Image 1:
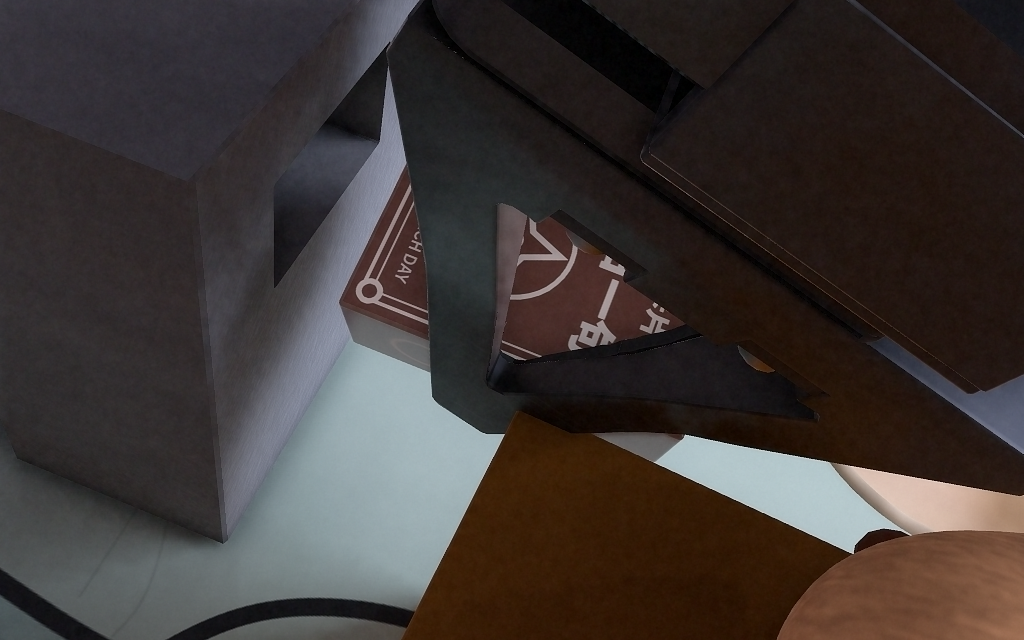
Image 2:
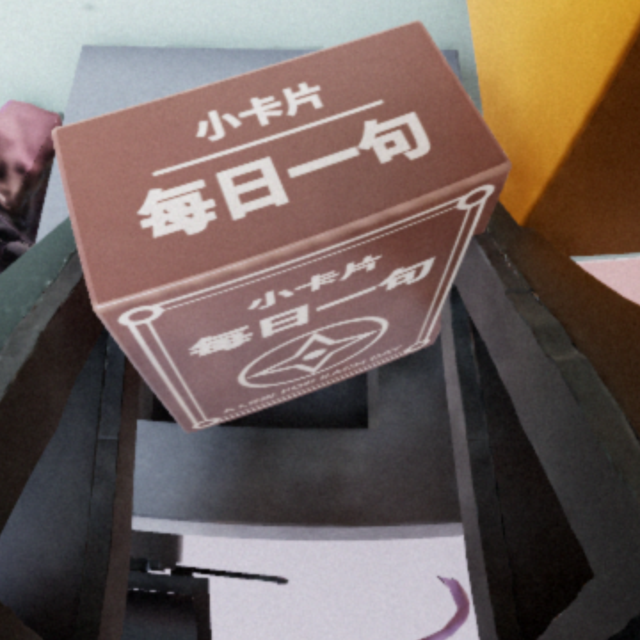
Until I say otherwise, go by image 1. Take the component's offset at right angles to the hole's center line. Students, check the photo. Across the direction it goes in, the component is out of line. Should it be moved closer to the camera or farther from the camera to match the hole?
Farther
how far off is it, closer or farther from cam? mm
closer, 5.0 mm
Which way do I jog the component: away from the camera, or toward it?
away
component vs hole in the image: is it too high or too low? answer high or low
low
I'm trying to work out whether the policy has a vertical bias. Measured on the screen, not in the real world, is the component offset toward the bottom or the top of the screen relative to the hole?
Bottom
